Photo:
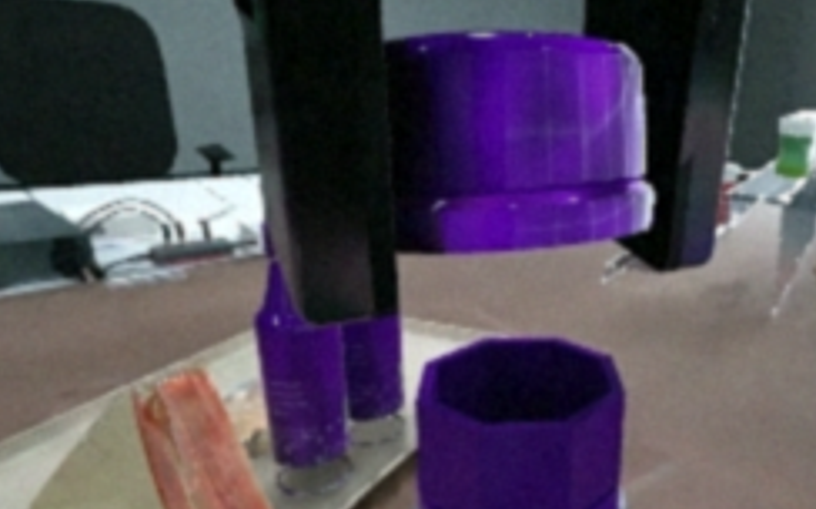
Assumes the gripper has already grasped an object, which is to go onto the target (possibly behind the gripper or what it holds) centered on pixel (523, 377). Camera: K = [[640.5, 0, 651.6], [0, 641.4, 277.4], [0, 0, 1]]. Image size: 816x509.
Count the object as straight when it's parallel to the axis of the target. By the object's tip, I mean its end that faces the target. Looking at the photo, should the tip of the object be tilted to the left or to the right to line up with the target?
To the left.
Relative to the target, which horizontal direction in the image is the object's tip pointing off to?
Right
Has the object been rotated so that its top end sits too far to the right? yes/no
no
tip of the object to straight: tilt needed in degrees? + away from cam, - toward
+7.5°
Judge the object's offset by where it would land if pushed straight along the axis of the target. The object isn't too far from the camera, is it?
No, it isn't.
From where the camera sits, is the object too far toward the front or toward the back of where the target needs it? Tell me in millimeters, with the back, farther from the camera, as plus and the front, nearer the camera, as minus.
-1.9 mm
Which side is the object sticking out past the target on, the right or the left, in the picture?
left
